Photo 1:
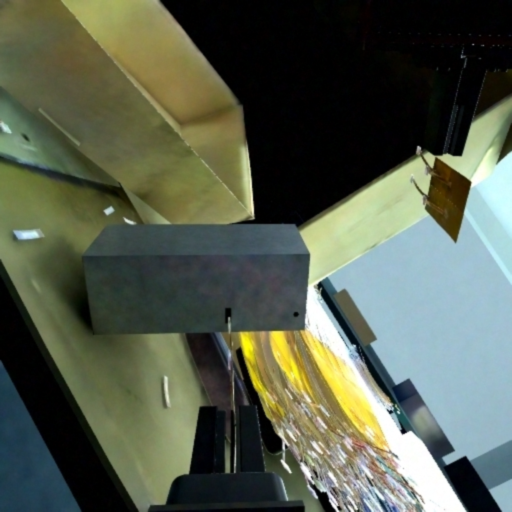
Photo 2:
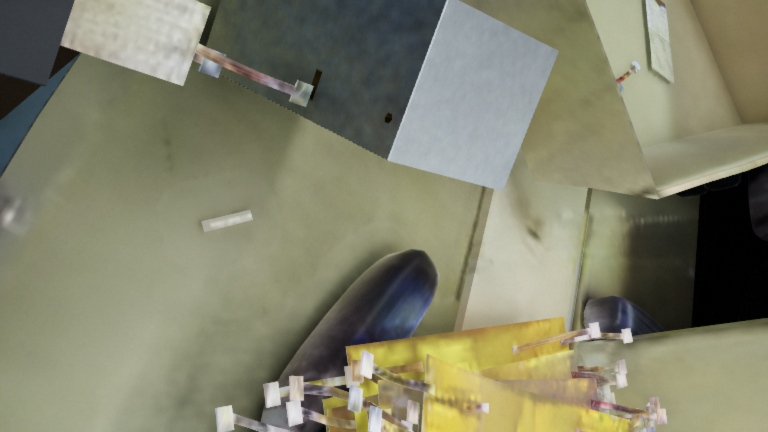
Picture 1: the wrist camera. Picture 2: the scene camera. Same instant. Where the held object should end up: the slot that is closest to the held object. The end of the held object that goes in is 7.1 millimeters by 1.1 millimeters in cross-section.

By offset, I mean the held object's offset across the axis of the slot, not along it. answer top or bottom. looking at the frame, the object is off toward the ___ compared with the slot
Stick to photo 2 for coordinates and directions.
bottom
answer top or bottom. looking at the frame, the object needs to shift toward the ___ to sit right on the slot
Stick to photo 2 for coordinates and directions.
top
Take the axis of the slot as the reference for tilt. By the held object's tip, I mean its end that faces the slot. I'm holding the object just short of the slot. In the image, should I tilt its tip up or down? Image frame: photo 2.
Up
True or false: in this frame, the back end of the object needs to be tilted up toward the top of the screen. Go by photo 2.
False
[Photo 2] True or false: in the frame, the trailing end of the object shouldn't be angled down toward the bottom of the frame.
False
